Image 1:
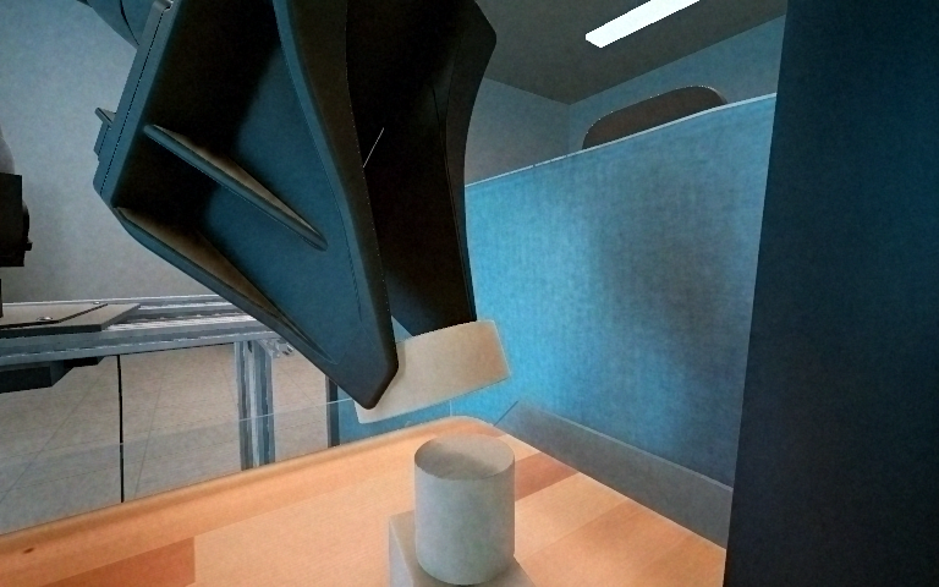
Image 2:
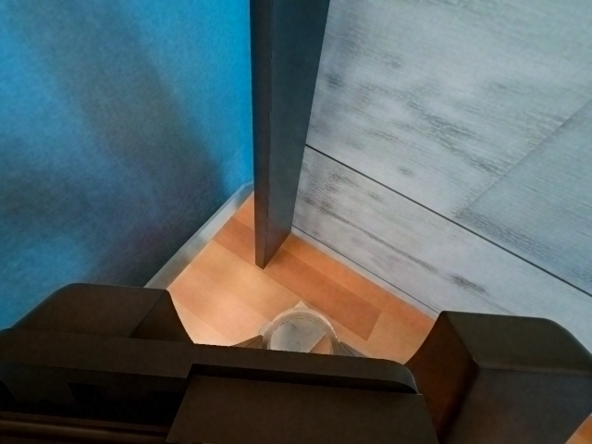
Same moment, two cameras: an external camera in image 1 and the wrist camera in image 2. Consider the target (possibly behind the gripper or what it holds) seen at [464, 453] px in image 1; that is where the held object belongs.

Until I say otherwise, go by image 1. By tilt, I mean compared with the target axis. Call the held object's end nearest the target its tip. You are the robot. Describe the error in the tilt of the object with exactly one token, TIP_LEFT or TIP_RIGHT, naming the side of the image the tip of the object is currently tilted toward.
TIP_RIGHT
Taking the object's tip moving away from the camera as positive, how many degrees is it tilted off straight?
-15°
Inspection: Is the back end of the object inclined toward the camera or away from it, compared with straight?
The back end is inclined 15° away from the camera.
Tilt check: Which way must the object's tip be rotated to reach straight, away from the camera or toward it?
The tip must be rotated 15° away from the camera.
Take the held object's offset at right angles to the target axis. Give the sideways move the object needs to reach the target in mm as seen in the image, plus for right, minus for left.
+7.3 mm
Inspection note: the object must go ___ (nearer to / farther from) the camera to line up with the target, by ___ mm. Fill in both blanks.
Farther from, 9.2 mm
